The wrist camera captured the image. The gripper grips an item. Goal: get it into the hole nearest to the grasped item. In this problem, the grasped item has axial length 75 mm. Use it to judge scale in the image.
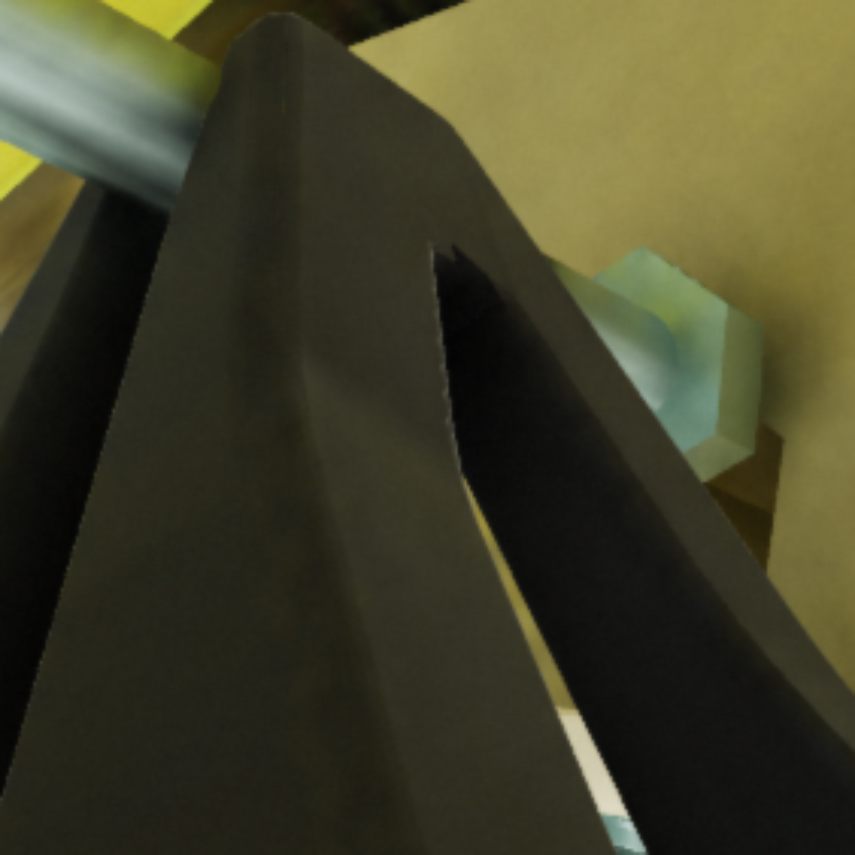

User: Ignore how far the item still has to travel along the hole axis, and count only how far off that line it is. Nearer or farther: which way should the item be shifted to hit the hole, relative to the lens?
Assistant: Nearer
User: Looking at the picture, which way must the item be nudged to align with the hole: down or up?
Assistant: Down
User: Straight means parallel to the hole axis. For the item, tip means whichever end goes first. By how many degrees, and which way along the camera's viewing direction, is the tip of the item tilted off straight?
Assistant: 17° away from the camera
